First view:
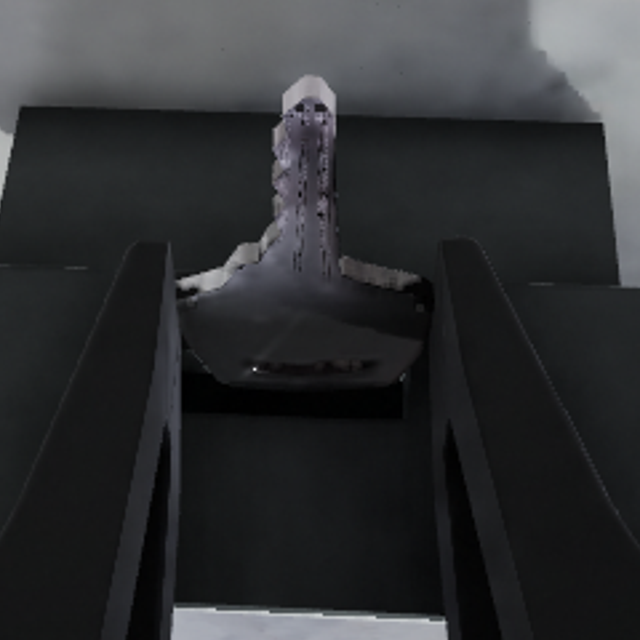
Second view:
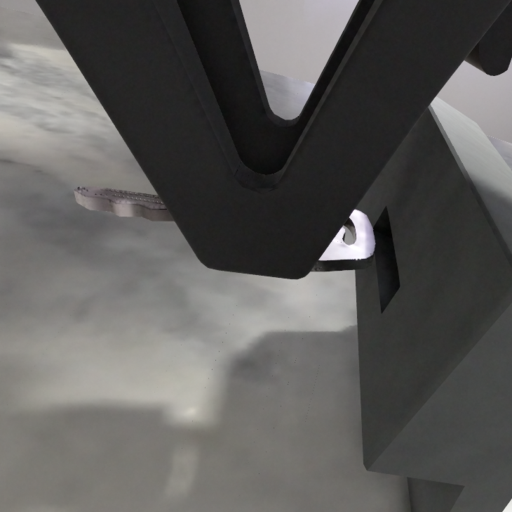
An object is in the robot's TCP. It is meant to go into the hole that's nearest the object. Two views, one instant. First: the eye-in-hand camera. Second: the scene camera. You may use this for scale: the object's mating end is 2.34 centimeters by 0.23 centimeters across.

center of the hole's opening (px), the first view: [274, 384]
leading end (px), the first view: [304, 382]
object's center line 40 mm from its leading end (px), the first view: [309, 138]
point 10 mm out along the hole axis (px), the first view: [270, 365]
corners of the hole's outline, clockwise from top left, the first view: [143, 348], [409, 358], [408, 421], [138, 410]
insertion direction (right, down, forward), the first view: [0.05, 0.30, 0.95]
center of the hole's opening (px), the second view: [384, 253]
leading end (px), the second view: [374, 240]
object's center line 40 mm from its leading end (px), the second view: [120, 200]
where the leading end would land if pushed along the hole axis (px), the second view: [383, 244]
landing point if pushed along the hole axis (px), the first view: [304, 385]
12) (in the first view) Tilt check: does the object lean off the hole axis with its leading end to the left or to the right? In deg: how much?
left, 2°
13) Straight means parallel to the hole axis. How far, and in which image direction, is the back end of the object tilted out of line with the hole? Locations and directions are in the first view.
2° to the right
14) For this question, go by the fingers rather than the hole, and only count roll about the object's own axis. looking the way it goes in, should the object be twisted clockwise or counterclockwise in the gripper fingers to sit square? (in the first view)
counterclockwise
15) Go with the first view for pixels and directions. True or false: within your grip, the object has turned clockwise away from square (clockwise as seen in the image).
True
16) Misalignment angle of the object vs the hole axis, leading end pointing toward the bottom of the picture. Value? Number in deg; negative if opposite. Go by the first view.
17
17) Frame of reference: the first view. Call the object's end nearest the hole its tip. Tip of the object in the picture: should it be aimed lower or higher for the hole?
higher
